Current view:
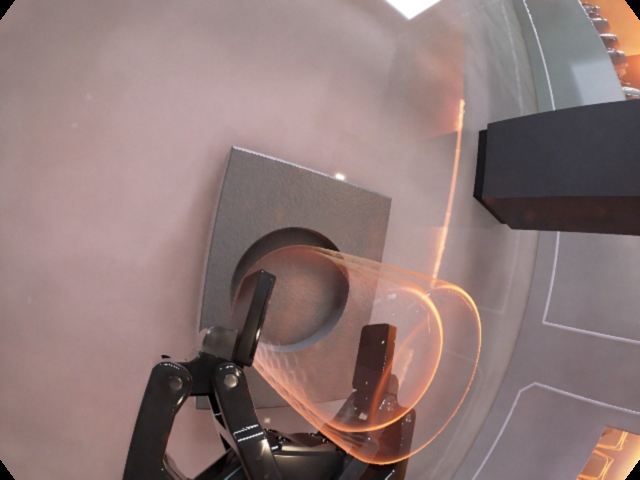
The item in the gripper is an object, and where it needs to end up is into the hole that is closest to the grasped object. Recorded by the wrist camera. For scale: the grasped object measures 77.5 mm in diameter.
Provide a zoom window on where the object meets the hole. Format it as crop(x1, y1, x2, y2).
crop(180, 130, 500, 450)
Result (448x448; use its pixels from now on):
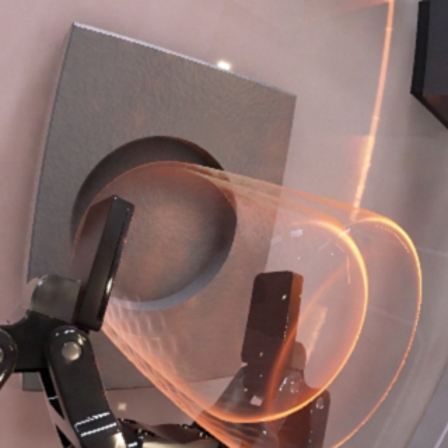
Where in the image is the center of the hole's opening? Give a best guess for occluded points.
[161, 227]
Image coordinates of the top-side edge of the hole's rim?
[160, 135]
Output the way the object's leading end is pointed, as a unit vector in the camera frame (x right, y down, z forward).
[-0.49, -0.01, 0.87]
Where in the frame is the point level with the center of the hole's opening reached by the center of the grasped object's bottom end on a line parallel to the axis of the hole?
[154, 247]
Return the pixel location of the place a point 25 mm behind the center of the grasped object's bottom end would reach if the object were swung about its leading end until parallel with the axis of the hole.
[195, 276]
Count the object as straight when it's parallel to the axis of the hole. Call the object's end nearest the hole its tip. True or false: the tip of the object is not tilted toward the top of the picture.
True
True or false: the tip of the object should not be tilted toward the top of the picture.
False
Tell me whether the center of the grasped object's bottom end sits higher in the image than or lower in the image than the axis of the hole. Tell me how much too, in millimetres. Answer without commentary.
lower, 8.6 mm
